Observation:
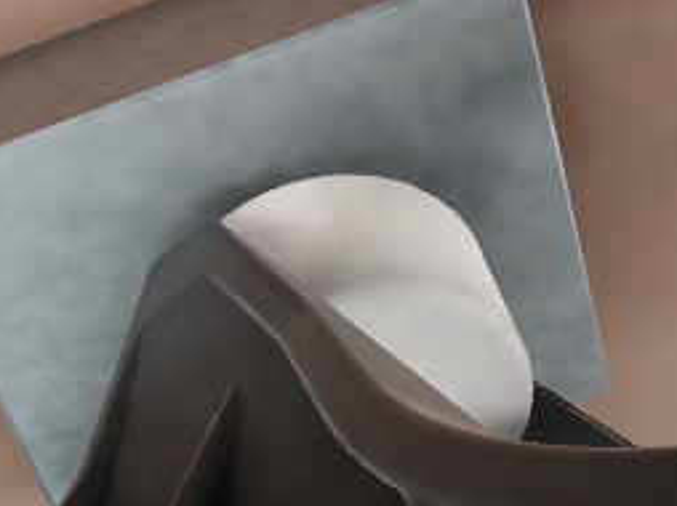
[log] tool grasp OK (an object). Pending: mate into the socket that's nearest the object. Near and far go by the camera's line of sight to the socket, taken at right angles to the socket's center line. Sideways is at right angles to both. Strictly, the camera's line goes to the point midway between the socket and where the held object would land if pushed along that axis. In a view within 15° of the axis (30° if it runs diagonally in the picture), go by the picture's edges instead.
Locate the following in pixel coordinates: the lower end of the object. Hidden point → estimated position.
[328, 307]
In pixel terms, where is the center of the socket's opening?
[343, 319]
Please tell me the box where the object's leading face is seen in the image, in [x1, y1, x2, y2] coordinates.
[167, 174, 483, 426]
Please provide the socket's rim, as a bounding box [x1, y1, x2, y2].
[189, 179, 490, 448]
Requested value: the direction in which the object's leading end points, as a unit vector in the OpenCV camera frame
[-0.16, -0.46, 0.87]
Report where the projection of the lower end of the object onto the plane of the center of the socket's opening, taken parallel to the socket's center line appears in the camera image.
[310, 270]
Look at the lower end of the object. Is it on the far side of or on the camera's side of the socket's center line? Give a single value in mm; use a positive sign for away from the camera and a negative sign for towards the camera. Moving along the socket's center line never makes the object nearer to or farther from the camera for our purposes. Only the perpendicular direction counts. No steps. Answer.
-9.4
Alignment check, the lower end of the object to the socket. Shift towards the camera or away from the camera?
Away
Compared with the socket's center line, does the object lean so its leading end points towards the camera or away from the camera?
Towards
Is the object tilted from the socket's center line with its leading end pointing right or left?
Right
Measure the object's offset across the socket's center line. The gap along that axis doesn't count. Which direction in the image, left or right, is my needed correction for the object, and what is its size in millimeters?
Right, 1.1 mm
